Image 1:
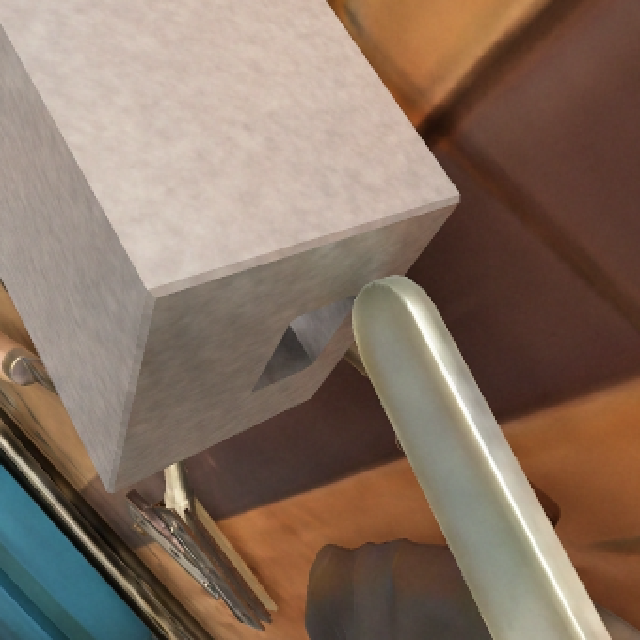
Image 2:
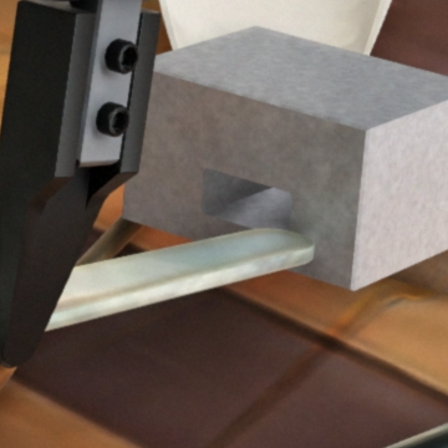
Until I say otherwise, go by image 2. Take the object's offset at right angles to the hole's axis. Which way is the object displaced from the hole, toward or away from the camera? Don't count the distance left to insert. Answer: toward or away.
toward

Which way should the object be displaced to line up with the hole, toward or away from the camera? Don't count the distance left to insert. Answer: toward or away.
away

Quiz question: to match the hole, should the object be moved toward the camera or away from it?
Away from it

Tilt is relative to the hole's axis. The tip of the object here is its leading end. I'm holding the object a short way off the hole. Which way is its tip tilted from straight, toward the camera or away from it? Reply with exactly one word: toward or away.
toward

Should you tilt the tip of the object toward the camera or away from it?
away

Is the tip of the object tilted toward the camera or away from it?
toward

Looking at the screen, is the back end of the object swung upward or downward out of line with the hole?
upward

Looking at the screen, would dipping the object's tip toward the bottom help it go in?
No

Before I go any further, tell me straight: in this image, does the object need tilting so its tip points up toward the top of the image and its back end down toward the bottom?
Yes

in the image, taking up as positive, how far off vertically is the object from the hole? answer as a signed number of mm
-10.5 mm
